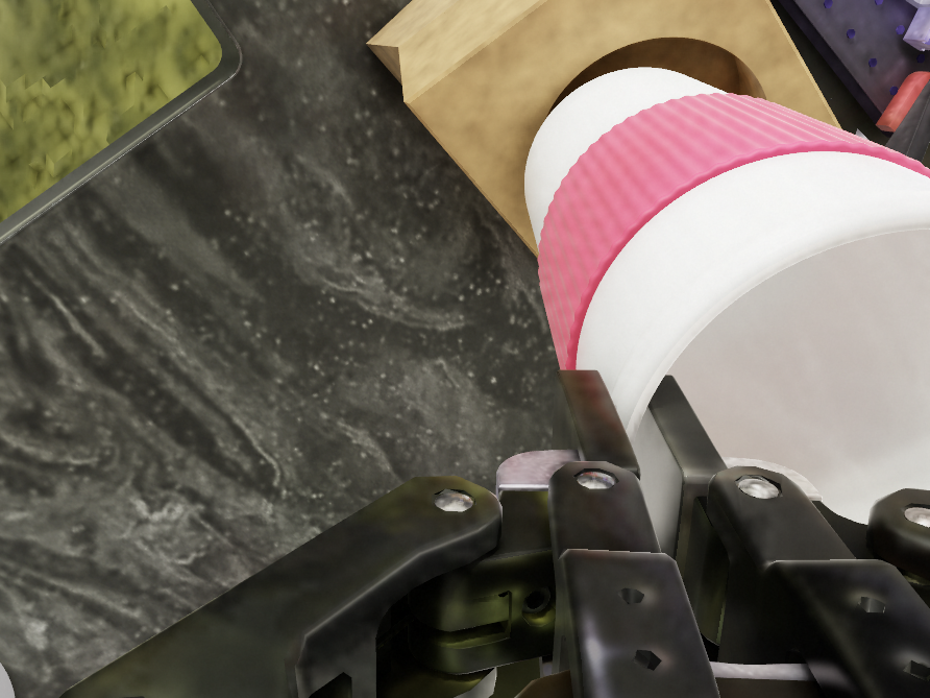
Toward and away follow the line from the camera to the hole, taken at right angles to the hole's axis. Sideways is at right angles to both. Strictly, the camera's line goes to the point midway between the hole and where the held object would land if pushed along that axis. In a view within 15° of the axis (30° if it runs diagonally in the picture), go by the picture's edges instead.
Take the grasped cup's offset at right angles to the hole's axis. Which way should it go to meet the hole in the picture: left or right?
Right
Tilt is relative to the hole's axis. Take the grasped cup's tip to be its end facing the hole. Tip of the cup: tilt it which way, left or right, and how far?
6° to the right
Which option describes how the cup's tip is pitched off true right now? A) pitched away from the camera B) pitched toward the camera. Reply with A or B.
A
